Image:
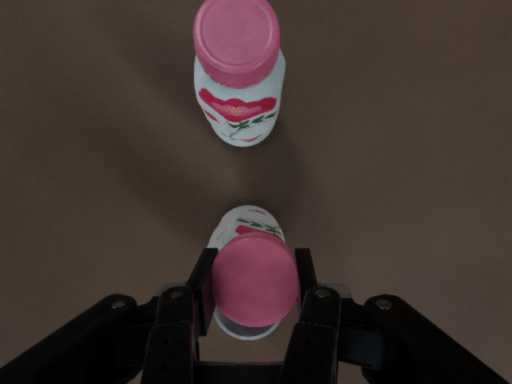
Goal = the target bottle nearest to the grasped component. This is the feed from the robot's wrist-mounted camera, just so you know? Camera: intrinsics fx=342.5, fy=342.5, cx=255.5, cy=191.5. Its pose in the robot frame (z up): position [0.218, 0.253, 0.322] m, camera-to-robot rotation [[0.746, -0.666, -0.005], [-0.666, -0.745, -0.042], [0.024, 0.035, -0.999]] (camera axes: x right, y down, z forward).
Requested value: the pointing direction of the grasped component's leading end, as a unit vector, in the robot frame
[0.05, -0.08, -1.00]
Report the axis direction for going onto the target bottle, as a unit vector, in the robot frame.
[0.00, 0.00, -1.00]
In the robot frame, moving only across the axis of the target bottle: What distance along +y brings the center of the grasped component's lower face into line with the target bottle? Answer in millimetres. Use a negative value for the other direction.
-8.7
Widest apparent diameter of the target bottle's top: 74 px
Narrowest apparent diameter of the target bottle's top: 72 px
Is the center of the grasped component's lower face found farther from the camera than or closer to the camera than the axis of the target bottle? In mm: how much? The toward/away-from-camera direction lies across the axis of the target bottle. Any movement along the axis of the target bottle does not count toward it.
14.6 mm closer
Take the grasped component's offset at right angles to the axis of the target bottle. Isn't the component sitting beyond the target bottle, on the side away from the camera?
No
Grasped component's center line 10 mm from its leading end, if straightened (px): (256, 281)
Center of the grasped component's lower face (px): (256, 275)
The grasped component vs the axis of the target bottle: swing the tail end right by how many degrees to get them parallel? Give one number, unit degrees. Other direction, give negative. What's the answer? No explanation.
5
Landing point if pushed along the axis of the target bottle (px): (255, 273)
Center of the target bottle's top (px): (248, 304)
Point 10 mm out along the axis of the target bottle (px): (248, 313)
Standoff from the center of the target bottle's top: 2.4 mm
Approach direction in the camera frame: [-0.02, -0.03, 1.00]
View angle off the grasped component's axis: 15°
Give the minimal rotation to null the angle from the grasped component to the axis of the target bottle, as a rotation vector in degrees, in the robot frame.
[4, 3, 0]
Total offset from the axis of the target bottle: 15.1 mm
